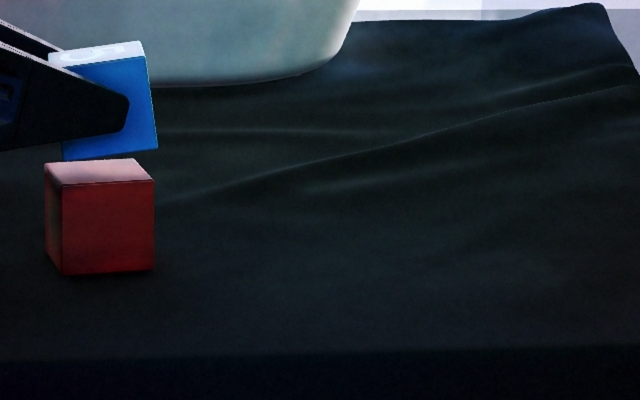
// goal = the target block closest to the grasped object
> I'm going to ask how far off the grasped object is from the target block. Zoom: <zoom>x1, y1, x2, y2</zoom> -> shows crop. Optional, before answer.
<zoom>0, 0, 260, 260</zoom>
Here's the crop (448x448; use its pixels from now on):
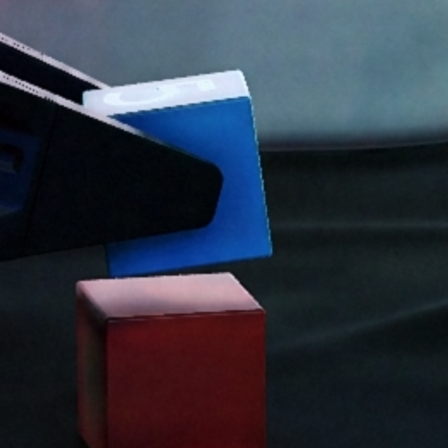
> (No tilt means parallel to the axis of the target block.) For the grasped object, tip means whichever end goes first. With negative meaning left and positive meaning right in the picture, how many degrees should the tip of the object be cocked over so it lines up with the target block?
-8°
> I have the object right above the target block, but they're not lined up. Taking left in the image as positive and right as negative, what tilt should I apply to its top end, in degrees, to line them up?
-8°
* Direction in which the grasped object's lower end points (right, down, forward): [0.12, 0.96, 0.25]
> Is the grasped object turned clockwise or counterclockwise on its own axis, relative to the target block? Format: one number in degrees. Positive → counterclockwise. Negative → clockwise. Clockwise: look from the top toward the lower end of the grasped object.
-9
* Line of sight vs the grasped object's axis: 78°
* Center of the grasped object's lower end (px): (187,251)
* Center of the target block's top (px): (169,294)
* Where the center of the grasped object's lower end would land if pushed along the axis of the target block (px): (187,298)
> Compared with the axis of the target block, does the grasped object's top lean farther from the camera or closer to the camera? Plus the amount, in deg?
1° farther
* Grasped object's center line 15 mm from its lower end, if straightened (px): (187,172)
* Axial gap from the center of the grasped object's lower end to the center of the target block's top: 9 mm
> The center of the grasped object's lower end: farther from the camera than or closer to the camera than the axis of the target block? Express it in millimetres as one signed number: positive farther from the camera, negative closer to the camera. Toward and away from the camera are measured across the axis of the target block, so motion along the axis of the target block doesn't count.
-3
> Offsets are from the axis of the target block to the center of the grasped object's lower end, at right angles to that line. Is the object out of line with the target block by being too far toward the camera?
Yes
